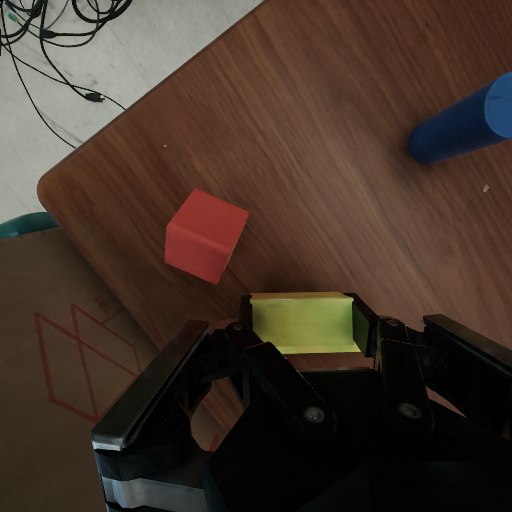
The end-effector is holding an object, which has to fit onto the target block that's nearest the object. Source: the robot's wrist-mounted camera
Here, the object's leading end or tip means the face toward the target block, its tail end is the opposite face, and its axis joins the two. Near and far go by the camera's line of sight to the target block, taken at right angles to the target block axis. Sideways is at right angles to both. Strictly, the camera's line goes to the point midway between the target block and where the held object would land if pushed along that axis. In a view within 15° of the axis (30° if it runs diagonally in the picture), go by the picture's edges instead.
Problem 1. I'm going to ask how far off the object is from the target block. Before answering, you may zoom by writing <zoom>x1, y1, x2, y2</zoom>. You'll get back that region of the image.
<zoom>140, 190, 440, 490</zoom>
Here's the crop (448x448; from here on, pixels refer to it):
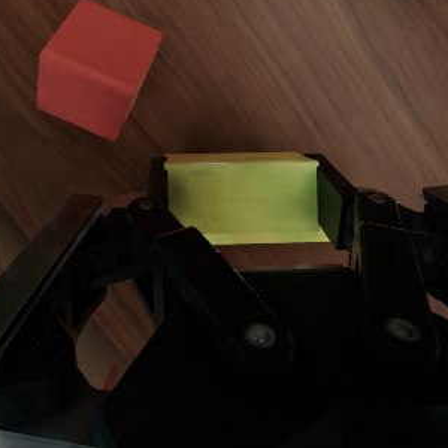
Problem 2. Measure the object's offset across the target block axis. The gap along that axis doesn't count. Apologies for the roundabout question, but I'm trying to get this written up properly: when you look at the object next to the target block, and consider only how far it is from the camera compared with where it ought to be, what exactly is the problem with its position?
It's too close to the camera
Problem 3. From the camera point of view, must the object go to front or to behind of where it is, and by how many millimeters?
To behind, 20.1 mm
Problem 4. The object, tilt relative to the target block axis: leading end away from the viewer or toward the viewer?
away
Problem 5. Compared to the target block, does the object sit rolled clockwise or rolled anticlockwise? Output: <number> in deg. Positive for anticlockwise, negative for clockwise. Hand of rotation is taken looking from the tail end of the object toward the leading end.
-1
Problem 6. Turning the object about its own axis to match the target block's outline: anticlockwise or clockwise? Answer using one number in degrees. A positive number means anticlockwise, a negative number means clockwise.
1
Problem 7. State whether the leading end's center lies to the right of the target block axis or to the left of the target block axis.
left
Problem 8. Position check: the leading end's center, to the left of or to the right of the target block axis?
left
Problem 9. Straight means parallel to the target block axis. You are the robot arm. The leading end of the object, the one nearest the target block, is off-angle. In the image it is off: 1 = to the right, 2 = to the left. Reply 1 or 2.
2
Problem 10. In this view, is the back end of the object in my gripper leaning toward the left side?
No
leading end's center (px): (230, 182)
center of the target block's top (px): (247, 215)
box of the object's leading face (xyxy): [164, 151, 295, 213]
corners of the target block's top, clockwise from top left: (152, 188), (343, 183), (340, 242), (154, 247)
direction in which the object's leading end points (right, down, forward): [-0.02, -0.01, 1.00]
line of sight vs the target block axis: 27°
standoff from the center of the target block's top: 3.6 mm
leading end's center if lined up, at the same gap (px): (249, 219)
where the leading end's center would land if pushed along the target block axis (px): (228, 179)
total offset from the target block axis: 20.1 mm
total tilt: 8°
